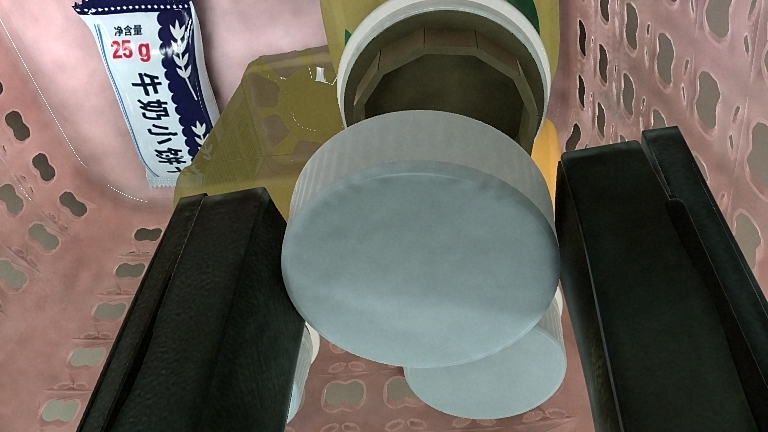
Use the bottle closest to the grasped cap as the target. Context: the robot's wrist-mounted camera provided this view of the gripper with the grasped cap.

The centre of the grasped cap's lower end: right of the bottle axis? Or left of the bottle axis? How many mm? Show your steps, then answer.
Leading end at (419, 223), bottle at (443, 133)
Gap along the axis ≈ 23.3 mm
Pushed straight on, it lands at (421, 144)
Its miss has a component of 21.8 px left
Scale that way ≈ 5.58 px/mm
Offset = 21.8 / 5.58 = 3.9 mm
So: 3.9 mm left
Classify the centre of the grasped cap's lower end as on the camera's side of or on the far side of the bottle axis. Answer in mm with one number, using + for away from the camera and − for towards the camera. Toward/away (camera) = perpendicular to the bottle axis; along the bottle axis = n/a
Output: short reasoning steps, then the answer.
Leading end at (419, 223), bottle at (443, 133)
Gap along the axis ≈ 23.3 mm
Pushed straight on, it lands at (421, 144)
Its miss has a component of 10.5 px away from the camera
Scale that way ≈ 4.84 px/mm
Offset = 10.5 / 4.84 = 2.2 mm
So: +2.2
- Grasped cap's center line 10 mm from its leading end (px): (418, 269)
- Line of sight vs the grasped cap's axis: 39°
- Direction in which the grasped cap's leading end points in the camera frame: [0.06, -0.62, 0.78]
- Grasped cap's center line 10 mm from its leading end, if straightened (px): (418, 268)
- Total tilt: 1°
